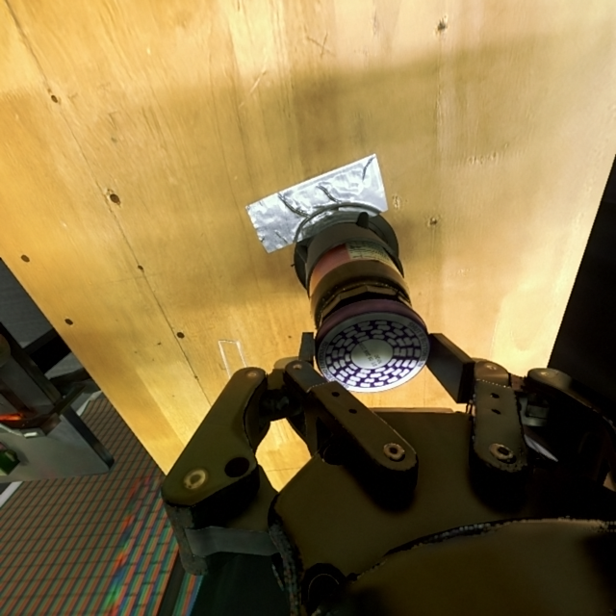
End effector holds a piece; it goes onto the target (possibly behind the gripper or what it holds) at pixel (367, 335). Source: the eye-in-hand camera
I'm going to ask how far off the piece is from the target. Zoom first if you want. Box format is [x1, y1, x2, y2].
[260, 260, 450, 450]
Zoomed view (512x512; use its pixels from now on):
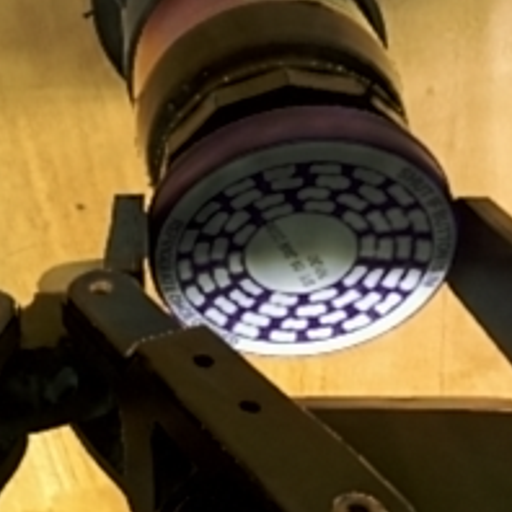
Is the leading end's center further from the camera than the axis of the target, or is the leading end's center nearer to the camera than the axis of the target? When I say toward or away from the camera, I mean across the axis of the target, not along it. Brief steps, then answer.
Leading end at (294, 230), target at (290, 203)
Gap along the axis ≈ 5.8 mm
Pushed straight on, it lands at (290, 215)
Its miss has a component of 11.7 px further from the camera
Scale that way ≈ 3.54 px/mm
Offset = 11.7 / 3.54 = 3.3 mm
=> further
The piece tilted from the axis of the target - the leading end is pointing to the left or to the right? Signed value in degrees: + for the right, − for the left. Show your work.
Leading end at (294, 230)
10 mm back along its center line: (302, 263)
If it were straight, that would be at (303, 260)
The difference has a component of 1.0 px to the left
At about 4.83 px/mm, that's 1.0 / 4.83 = 0.2 mm
Its rear end leans asin(0.2 / 10) = 1° that way, so its leading end points to the right
=> 1
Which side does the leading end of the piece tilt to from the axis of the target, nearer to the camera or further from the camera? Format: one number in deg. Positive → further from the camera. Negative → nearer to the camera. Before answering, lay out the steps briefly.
If it were straight, the piece would be seen about 39° from end-on
It's seen about 44° from end-on
Its rear end leans 44 - 39 = 5° further from the camera, so its leading end points nearer to the camera
=> -5
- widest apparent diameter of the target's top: 271 px
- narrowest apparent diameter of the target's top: 214 px
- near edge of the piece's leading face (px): (260, 111)
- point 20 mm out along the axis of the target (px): (306, 260)
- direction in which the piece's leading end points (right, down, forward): [0.01, -0.57, 0.82]
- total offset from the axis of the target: 3.4 mm
